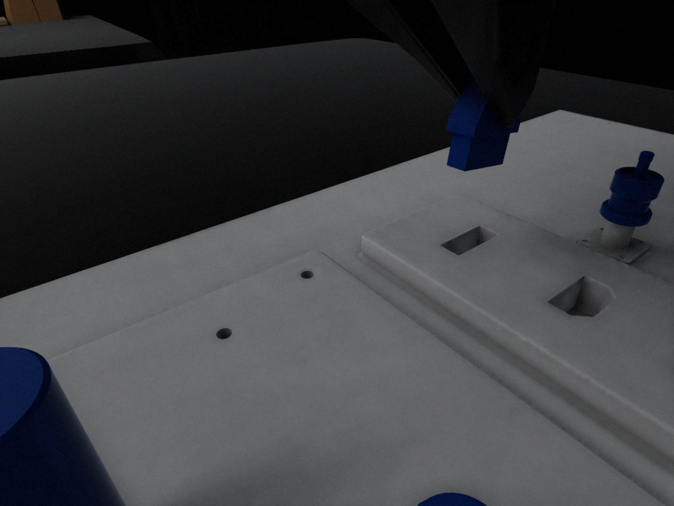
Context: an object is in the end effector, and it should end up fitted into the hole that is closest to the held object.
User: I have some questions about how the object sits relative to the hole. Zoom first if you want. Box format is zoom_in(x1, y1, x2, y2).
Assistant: zoom_in(330, 10, 610, 290)
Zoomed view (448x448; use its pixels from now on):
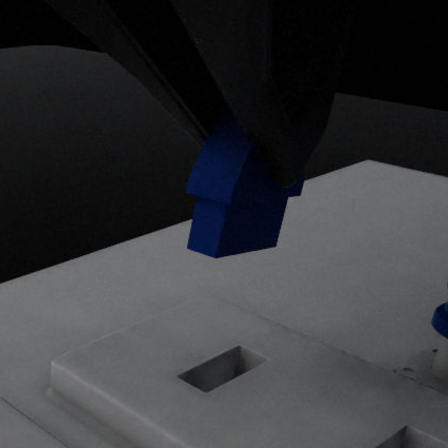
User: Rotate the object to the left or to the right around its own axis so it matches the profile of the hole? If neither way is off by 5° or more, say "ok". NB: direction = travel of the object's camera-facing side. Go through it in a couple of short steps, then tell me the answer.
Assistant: Across its bottom, its midline runs from (218, 243) to (247, 252)
Matched to the hole, that would run from (218, 243) to (247, 252)
So it's rolled about 0°
Final answer: ok
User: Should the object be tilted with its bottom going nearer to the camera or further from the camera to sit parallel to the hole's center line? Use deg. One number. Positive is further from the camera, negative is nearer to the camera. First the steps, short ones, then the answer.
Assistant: If it were straight, the object would be seen about 69° from end-on
It's seen about 76° from end-on
Its rear end leans 76 - 69 = 7° further from the camera, so its bottom points nearer to the camera
Final answer: 7
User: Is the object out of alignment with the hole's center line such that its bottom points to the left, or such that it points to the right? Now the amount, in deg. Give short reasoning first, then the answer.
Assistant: Bottom at (232, 247)
10 mm back along its center line: (244, 191)
If it were straight, that would be at (240, 193)
The difference has a component of 3.4 px to the right
At about 5.95 px/mm, that's 3.4 / 5.95 = 0.6 mm
Its rear end leans asin(0.6 / 10) = 3° that way, so its bottom points to the left
Final answer: 3° left
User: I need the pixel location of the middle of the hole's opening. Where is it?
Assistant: (224, 367)
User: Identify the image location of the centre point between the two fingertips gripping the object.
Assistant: (273, 151)
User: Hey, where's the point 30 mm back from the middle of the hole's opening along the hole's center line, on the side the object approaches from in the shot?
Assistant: (248, 222)
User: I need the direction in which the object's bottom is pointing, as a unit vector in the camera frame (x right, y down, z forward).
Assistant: [-0.07, 0.89, 0.45]
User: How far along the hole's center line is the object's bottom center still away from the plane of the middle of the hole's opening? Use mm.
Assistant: 24.6 mm
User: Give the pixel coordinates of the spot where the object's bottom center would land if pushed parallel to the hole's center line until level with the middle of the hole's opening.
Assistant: (214, 363)
